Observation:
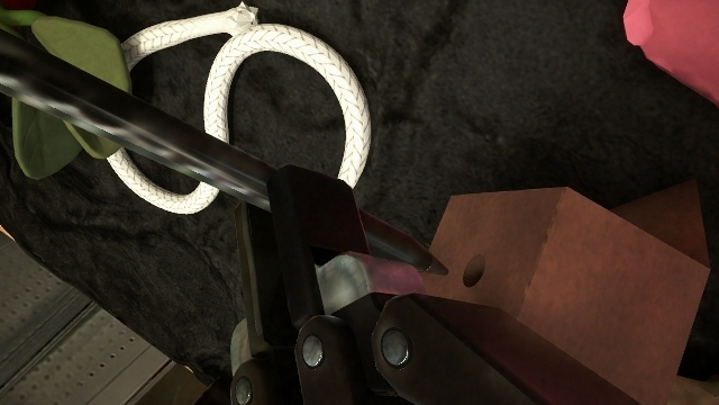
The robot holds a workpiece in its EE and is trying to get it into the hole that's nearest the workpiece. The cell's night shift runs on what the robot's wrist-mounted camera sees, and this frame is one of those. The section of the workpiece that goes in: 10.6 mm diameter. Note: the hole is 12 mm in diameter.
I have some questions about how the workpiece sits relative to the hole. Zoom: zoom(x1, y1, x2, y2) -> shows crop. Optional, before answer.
zoom(310, 175, 540, 405)
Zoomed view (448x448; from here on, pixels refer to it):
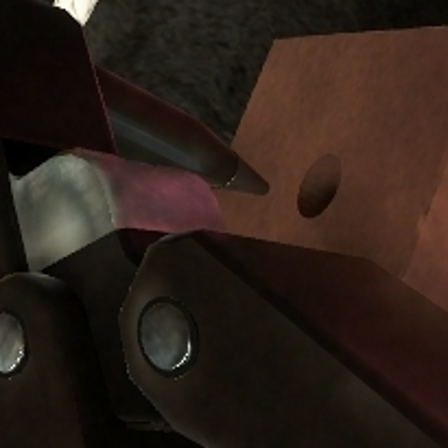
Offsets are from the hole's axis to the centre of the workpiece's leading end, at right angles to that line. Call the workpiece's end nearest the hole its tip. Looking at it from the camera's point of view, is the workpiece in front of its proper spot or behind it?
front
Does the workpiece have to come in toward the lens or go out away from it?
out
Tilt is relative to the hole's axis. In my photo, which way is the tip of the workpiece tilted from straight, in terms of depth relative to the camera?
Away from the camera
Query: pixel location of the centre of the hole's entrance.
(319, 185)
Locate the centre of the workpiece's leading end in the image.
(264, 188)
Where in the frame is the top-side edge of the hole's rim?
(334, 153)
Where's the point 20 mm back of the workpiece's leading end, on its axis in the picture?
(175, 146)
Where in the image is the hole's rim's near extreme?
(336, 193)
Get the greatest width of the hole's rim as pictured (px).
71 px
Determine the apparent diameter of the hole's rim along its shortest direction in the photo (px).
36 px
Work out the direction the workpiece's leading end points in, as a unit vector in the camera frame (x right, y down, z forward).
[0.74, 0.38, 0.56]
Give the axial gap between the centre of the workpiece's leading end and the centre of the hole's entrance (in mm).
15.7 mm
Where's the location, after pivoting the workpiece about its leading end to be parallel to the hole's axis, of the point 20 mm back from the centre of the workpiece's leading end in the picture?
(155, 136)
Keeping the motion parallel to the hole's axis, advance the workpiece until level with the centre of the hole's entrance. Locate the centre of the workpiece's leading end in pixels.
(345, 227)
